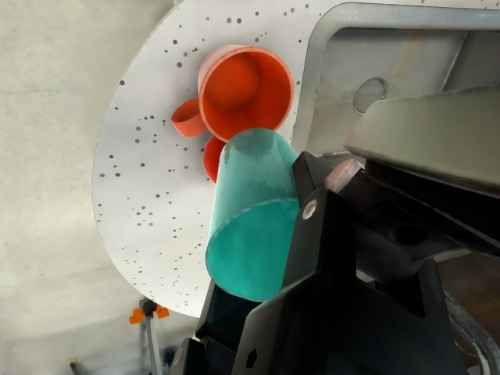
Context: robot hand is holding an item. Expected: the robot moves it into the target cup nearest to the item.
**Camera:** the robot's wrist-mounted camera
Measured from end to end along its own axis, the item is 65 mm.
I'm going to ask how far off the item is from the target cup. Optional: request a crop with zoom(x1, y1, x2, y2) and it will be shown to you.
zoom(110, 10, 420, 320)
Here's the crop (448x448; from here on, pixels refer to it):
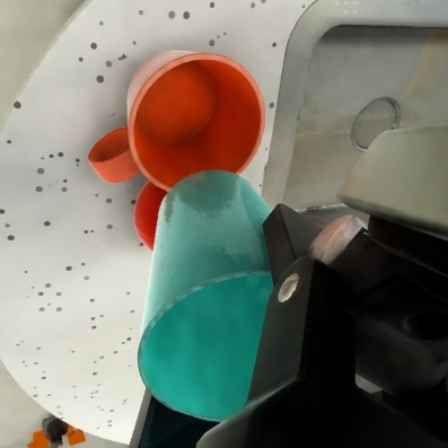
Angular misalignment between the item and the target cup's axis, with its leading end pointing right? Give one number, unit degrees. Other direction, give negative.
12
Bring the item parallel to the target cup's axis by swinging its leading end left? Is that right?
Yes
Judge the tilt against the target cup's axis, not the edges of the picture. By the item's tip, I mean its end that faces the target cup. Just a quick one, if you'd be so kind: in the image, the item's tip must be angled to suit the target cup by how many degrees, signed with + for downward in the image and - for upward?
-3°
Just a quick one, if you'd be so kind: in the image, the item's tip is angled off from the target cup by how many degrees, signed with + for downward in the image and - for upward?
+3°
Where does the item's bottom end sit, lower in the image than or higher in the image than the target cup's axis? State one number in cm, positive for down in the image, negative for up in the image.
1.6
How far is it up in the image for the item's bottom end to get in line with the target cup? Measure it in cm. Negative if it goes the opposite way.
1.6
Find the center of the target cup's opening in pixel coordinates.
(200, 131)
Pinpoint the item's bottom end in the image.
(210, 217)
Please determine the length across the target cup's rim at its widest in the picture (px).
137 px
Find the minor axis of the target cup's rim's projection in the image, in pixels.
121 px
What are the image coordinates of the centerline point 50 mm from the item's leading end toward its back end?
(234, 312)
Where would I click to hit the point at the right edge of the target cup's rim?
(261, 124)
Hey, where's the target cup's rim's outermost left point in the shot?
(134, 139)
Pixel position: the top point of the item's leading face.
(211, 168)
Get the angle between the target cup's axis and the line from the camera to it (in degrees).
27°
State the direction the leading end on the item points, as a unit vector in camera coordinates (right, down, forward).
[-0.11, -0.56, 0.82]
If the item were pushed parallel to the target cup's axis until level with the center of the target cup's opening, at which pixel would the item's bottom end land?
(180, 170)
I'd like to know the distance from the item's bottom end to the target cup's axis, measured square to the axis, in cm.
1.8 cm
